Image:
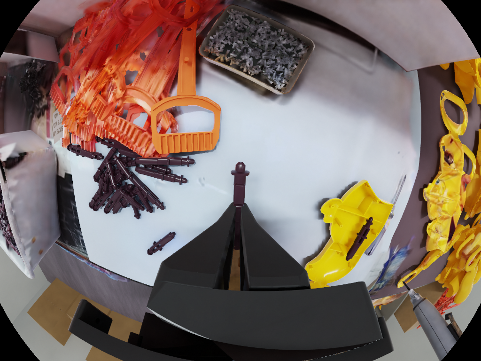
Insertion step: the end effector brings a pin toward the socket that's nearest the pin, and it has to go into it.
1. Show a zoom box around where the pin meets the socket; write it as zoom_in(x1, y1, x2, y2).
zoom_in(190, 200, 290, 300)
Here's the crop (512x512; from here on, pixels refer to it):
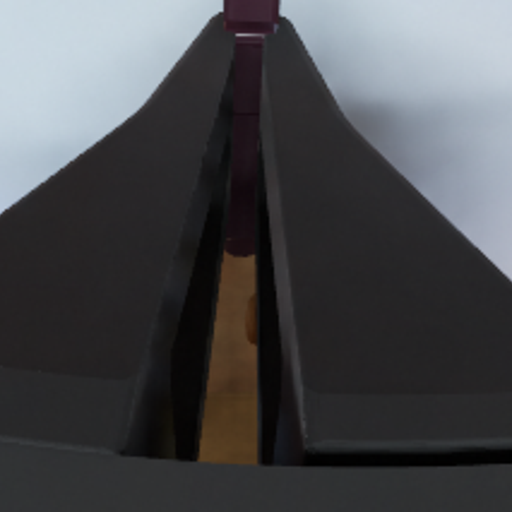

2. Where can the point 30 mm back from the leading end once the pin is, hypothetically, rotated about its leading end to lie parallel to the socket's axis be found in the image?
(227, 71)

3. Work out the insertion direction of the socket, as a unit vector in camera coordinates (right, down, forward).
[0.06, 0.95, 0.31]

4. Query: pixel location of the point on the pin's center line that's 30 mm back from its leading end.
(249, 73)

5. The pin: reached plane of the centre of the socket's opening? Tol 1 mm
No

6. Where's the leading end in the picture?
(241, 246)

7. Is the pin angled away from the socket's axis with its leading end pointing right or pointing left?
Left

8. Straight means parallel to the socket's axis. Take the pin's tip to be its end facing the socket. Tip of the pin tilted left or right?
Left

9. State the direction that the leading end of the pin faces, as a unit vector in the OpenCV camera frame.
[-0.04, 0.94, 0.33]

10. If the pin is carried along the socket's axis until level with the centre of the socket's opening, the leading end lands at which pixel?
(248, 318)

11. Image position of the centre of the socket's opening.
(278, 317)

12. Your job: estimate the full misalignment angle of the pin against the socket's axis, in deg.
6°
